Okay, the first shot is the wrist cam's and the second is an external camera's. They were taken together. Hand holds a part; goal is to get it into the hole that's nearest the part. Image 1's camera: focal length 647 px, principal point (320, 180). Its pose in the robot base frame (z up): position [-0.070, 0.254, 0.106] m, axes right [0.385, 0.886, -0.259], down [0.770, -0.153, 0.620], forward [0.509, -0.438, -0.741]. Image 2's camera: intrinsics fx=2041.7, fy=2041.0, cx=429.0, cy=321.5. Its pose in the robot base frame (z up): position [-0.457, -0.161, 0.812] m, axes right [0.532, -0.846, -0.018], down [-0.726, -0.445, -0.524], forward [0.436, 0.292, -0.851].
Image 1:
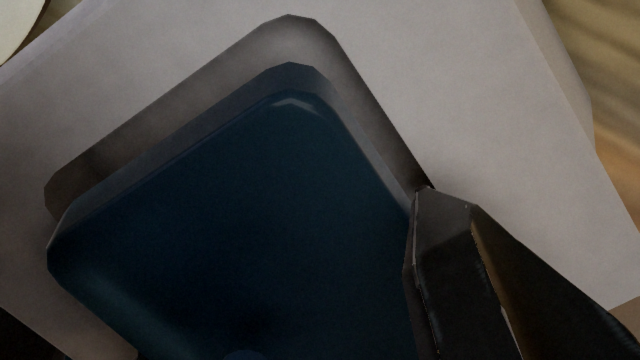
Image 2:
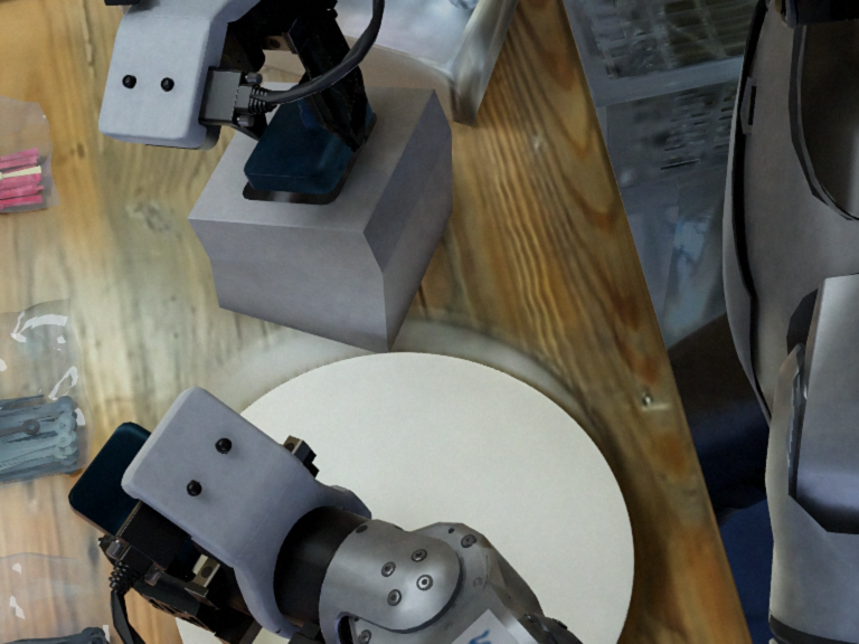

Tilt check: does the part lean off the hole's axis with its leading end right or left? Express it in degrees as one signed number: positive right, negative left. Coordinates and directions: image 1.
-0.4

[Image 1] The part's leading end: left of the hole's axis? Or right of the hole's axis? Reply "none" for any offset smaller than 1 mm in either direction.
none

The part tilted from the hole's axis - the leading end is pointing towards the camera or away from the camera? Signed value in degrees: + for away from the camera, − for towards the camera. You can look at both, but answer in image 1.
1.5

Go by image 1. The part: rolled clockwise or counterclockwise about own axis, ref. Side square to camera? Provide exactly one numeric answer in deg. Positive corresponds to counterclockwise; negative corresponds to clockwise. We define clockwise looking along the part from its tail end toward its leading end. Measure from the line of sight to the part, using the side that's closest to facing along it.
34.5

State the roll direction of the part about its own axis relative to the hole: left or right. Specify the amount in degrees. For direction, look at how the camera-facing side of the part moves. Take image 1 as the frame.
0.9 degrees right

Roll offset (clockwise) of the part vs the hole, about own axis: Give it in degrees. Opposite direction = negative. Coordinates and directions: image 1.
0.9

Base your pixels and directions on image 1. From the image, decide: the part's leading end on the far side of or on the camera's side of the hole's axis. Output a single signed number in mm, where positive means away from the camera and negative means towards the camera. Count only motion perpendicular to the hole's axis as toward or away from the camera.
2.4

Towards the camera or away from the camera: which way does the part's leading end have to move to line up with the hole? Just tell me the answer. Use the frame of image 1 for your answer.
towards

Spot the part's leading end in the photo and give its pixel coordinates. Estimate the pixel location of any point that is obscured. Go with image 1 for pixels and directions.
(291, 271)

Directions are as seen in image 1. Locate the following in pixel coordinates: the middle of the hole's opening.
(292, 249)

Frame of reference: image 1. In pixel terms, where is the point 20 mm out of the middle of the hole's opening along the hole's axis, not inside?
(293, 341)

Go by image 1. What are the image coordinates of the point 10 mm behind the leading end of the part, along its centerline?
(292, 314)

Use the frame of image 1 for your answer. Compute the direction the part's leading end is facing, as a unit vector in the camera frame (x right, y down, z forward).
[-0.05, -0.51, 0.86]

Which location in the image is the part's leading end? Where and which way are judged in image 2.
(314, 145)

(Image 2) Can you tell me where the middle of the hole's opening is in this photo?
(311, 152)

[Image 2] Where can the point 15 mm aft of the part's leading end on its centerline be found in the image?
(302, 123)

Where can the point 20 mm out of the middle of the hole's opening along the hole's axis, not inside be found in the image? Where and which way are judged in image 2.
(297, 121)

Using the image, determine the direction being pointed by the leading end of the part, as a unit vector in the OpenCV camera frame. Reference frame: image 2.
[0.32, 0.63, 0.71]

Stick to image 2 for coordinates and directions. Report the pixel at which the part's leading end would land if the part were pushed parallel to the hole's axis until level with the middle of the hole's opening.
(315, 149)

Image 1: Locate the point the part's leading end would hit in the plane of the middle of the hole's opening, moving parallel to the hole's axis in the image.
(291, 260)
